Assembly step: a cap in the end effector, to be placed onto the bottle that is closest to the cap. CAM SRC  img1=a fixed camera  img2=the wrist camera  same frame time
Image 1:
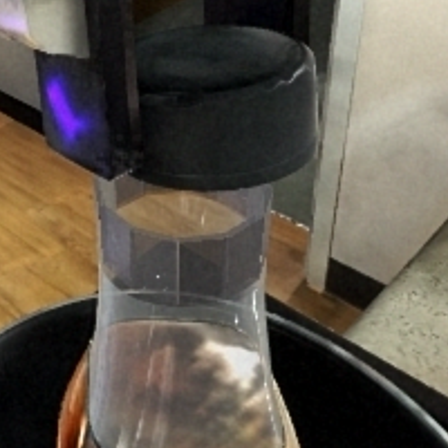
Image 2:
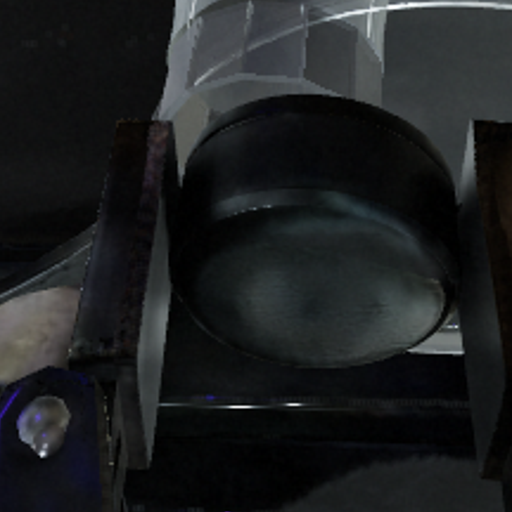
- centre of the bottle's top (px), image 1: [178, 183]
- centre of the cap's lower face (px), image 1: [207, 143]
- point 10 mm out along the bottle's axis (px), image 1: [178, 142]
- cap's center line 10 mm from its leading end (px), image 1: [203, 98]
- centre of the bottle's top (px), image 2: [268, 146]
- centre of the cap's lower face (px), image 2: [319, 182]
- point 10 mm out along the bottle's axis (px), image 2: [262, 202]
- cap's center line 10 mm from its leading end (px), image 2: [317, 237]
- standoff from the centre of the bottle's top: 6.0 mm
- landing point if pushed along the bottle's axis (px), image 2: [321, 149]
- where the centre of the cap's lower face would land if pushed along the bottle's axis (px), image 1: [206, 167]
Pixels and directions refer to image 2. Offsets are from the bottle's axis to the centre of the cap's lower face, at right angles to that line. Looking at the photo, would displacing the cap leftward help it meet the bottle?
Yes
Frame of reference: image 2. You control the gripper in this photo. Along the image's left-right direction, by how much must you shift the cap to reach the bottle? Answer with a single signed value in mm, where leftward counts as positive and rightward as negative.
+8.1 mm
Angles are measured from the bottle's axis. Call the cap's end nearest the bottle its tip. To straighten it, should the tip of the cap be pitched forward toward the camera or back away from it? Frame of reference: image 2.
The tip should be pitched forward toward the camera.
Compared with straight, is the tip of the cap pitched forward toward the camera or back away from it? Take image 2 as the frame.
The tip is pitched back away from the camera.
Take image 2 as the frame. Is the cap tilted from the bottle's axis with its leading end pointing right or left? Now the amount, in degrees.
0°
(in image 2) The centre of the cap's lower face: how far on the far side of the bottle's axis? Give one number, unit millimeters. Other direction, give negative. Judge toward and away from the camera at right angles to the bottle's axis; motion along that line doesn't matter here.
-0.4
